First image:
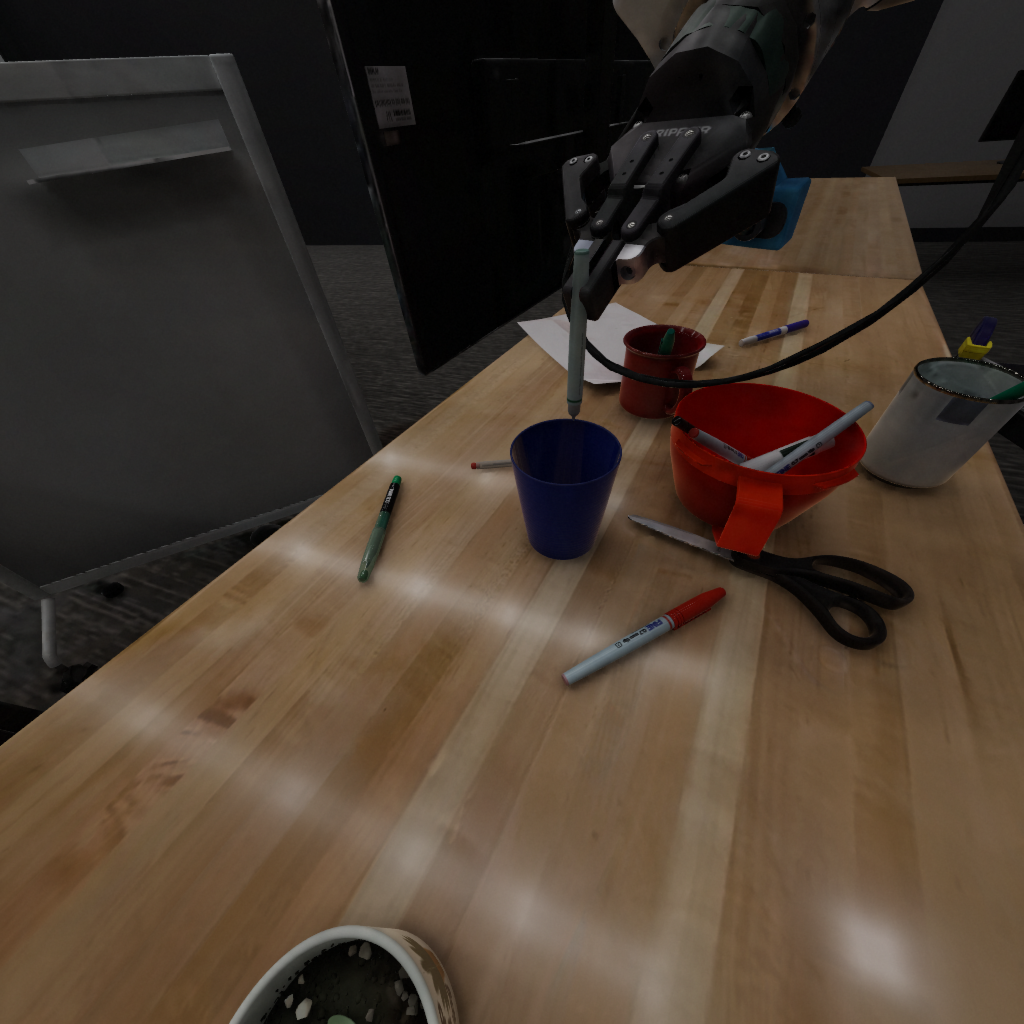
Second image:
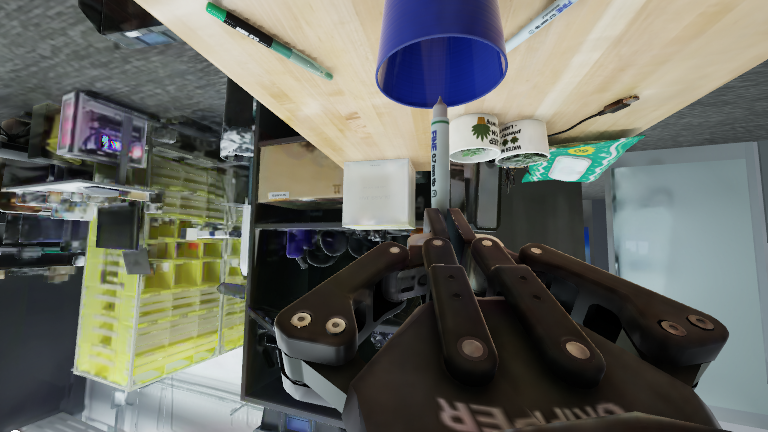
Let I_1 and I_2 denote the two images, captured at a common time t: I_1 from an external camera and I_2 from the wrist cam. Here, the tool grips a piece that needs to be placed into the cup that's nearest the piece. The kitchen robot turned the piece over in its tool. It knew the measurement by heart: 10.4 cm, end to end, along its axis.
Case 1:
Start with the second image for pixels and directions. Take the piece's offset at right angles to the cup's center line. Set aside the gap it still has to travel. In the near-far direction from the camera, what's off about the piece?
It's too near the camera.
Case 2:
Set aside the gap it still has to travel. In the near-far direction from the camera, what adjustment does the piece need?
Move it farther from the camera.
